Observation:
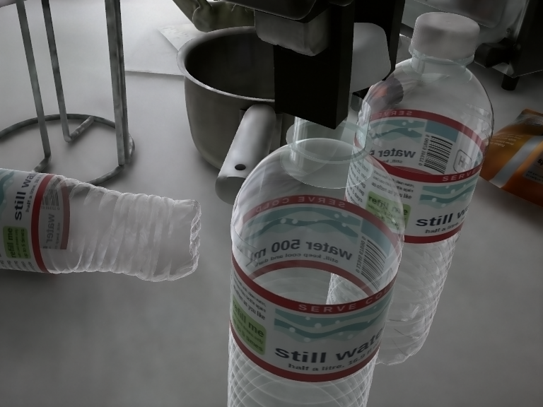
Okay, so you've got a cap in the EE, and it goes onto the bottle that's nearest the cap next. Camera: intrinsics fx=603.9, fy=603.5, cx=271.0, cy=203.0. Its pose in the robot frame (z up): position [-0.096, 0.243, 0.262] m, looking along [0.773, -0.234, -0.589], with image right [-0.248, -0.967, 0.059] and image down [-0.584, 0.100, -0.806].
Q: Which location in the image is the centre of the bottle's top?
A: (329, 137)
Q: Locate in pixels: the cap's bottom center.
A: (345, 73)
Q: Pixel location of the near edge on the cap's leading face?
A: (342, 94)
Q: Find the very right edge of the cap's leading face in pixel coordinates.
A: (391, 66)
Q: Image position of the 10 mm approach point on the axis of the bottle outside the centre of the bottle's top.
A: (333, 109)
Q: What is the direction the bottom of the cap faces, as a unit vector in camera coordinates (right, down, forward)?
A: [0.23, 0.80, 0.56]
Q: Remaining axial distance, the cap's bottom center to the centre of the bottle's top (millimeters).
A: 22.6 mm
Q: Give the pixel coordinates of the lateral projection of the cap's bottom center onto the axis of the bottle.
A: (338, 72)
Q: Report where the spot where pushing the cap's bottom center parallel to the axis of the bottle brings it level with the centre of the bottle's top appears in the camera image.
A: (336, 138)
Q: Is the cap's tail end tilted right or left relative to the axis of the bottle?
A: left
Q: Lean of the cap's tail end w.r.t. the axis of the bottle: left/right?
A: left
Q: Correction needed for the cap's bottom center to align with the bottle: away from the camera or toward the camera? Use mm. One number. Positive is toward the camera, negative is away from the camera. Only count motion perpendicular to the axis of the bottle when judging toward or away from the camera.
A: -0.1
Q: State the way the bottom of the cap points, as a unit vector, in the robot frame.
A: [-0.09, -0.27, -0.96]
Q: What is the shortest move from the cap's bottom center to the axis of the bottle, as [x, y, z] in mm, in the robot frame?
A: [0.9, 1.9, 0.0]
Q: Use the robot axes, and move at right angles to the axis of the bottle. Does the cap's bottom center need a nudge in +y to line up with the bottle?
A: yes
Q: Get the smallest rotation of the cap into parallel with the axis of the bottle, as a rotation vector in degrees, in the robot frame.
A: [16, -5, 0]
